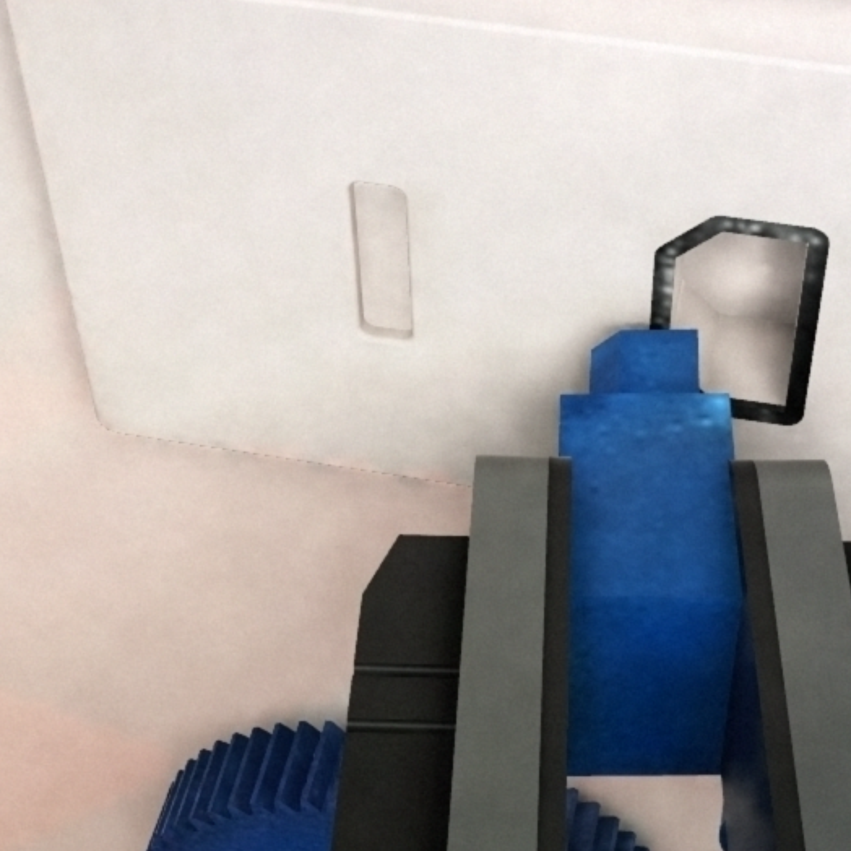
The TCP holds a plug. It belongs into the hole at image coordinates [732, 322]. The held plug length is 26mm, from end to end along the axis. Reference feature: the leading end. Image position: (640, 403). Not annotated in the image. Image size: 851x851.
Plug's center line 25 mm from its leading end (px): (649, 674)
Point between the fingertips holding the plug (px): (646, 618)
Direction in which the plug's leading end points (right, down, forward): [0.00, -0.65, 0.76]
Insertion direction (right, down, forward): [0.17, -0.64, 0.75]
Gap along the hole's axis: 2.6 mm
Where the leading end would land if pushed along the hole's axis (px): (644, 379)
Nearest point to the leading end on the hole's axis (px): (729, 346)

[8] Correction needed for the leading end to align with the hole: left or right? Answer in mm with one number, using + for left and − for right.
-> -6.0

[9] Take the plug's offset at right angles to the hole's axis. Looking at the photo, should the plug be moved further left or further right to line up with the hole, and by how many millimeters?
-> Further right, 6.0 mm

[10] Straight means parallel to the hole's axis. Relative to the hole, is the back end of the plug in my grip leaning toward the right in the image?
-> Yes

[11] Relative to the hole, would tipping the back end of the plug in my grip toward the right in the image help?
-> No

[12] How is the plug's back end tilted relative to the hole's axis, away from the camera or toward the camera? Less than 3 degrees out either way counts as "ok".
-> ok

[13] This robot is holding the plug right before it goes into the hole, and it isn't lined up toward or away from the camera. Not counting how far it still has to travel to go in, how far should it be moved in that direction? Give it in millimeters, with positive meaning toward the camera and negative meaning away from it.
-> +8.2 mm

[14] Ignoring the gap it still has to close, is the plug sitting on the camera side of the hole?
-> No
